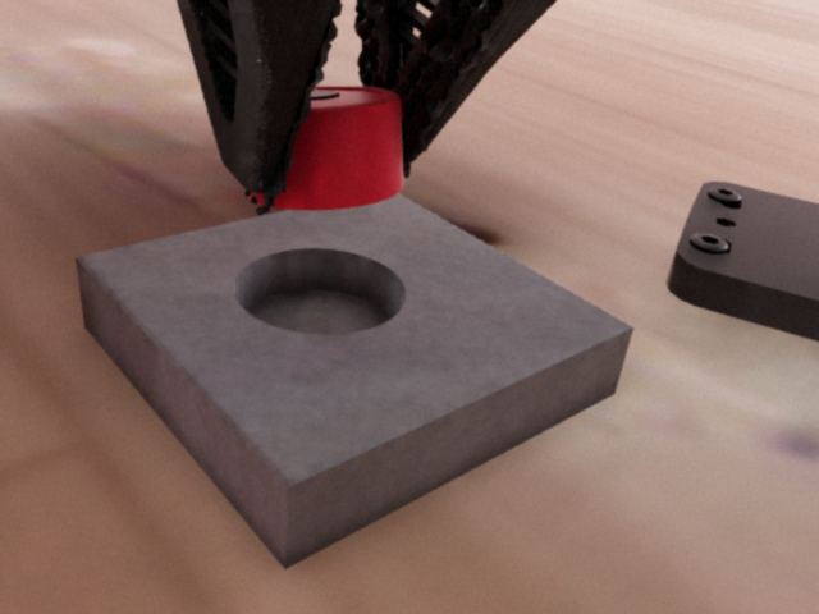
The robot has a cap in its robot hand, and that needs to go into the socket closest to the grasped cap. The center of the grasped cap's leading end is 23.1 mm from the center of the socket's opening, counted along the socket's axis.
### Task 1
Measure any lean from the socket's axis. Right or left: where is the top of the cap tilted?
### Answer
left
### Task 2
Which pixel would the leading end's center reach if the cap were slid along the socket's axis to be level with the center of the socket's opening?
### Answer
(321, 286)
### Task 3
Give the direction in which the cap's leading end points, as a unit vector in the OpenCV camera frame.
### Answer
[0.03, 0.92, 0.39]
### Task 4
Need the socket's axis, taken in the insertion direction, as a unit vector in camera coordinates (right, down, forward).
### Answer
[-0.10, 0.85, 0.51]
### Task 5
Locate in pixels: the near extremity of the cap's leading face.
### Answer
(324, 211)
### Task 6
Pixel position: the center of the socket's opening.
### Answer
(321, 287)
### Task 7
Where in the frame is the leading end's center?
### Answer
(326, 189)
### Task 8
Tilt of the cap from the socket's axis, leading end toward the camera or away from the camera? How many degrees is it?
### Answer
toward, 8 degrees
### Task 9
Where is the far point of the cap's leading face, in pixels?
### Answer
(328, 171)
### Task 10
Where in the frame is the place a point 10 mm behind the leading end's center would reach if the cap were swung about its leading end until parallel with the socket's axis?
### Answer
(329, 143)
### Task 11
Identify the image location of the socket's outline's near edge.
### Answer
(318, 334)
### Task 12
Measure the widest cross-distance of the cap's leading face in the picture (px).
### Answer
155 px
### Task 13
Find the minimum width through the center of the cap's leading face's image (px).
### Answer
39 px
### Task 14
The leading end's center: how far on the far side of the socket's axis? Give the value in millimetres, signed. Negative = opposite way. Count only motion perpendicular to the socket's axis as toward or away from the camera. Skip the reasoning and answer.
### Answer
+1
